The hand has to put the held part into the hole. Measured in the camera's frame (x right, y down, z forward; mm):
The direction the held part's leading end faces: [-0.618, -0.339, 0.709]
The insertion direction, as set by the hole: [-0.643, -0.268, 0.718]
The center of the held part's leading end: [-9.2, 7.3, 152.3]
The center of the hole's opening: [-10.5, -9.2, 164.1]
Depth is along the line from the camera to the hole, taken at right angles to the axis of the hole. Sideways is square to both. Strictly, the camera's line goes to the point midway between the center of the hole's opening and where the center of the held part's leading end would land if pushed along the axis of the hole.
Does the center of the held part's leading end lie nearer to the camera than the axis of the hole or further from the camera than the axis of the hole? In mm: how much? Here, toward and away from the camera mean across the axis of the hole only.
Nearer, 2.4 mm

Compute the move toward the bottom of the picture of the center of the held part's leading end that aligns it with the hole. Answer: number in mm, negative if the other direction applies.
-14.8

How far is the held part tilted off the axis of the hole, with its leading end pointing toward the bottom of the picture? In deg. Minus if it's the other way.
-4
